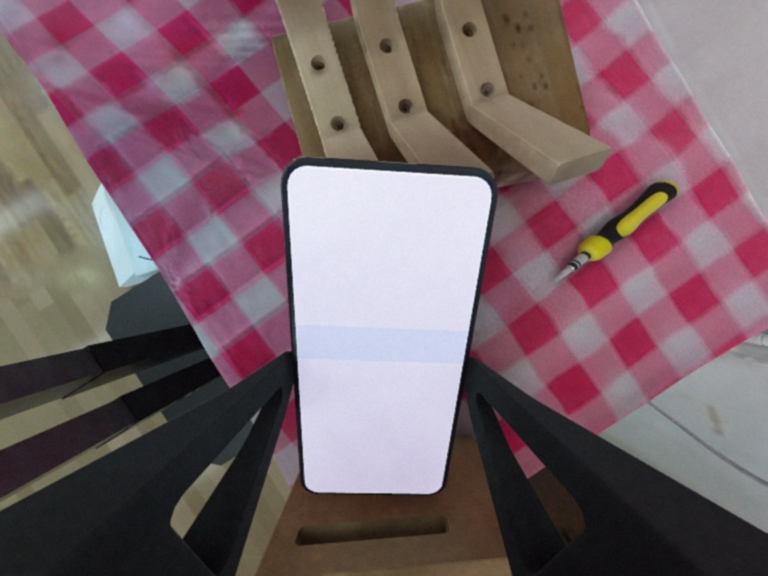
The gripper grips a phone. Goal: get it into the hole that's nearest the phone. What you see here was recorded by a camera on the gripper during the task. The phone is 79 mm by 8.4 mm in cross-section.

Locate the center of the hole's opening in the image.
(372, 529)

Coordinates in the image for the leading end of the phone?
(373, 488)

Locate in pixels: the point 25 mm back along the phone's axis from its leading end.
(375, 454)

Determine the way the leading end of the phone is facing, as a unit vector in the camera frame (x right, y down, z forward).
[-0.05, 0.96, 0.28]

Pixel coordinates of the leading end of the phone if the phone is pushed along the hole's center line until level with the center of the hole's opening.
(375, 515)

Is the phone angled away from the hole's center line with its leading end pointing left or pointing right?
left

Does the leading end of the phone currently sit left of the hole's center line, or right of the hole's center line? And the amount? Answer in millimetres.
1.9 mm right

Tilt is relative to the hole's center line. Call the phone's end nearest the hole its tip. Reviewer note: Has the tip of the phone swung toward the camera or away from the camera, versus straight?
The tip has swung 16° away from the camera.

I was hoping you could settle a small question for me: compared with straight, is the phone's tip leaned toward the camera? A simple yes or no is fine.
No

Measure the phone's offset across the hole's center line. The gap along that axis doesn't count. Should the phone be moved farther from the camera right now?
No

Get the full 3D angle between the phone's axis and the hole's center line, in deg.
17
